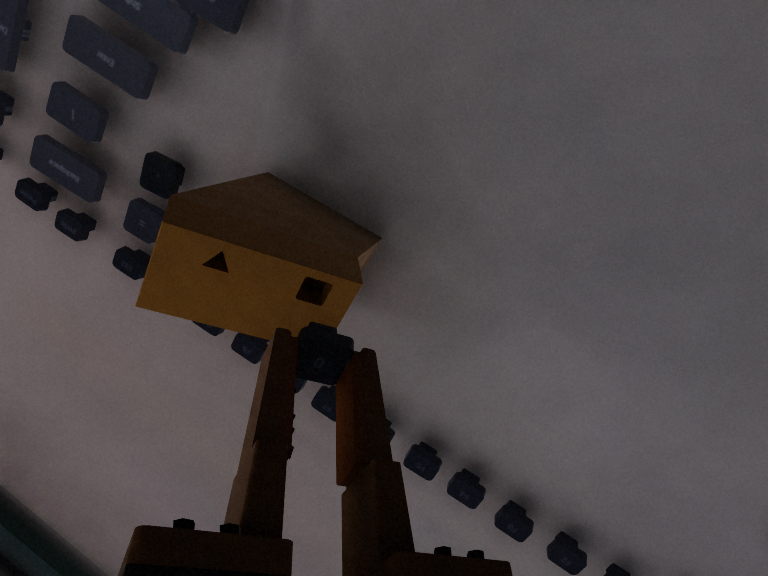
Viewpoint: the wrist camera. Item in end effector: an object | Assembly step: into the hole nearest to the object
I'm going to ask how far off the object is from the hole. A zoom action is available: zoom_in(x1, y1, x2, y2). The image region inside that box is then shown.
zoom_in(220, 230, 370, 380)
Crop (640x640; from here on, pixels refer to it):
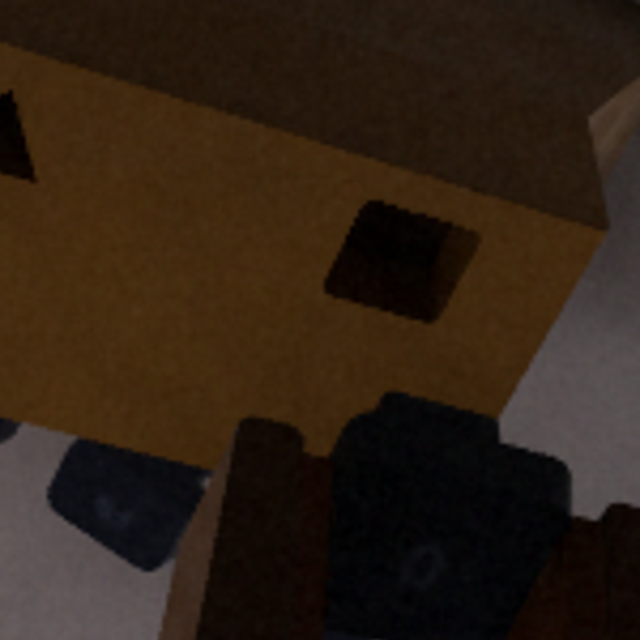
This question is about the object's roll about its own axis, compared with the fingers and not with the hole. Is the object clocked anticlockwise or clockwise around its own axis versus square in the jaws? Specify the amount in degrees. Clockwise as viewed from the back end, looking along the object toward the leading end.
clockwise, 1.8°
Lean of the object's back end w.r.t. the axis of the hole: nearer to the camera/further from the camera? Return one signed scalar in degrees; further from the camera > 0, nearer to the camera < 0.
-2.4
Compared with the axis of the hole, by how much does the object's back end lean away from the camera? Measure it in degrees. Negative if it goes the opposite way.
-2.4
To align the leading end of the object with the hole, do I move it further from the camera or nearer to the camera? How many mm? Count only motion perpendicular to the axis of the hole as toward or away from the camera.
nearer, 0.5 mm
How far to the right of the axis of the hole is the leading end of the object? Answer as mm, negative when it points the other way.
0.3
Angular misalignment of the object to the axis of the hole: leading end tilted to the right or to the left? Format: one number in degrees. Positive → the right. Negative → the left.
0.5
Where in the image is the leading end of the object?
(421, 449)
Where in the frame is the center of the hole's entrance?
(401, 263)
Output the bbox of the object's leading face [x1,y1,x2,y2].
[340, 387, 502, 509]
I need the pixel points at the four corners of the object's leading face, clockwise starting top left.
(385, 387), (502, 419), (455, 509), (340, 479)
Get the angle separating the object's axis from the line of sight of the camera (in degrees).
40.3°
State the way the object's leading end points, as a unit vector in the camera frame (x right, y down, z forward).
[-0.14, -0.58, 0.80]
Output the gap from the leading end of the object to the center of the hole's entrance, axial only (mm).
20.3 mm
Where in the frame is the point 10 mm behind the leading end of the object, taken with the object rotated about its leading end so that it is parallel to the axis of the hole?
(429, 552)
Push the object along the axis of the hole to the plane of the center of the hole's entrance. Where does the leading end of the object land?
(405, 268)
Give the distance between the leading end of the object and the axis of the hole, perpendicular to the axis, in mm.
0.6 mm
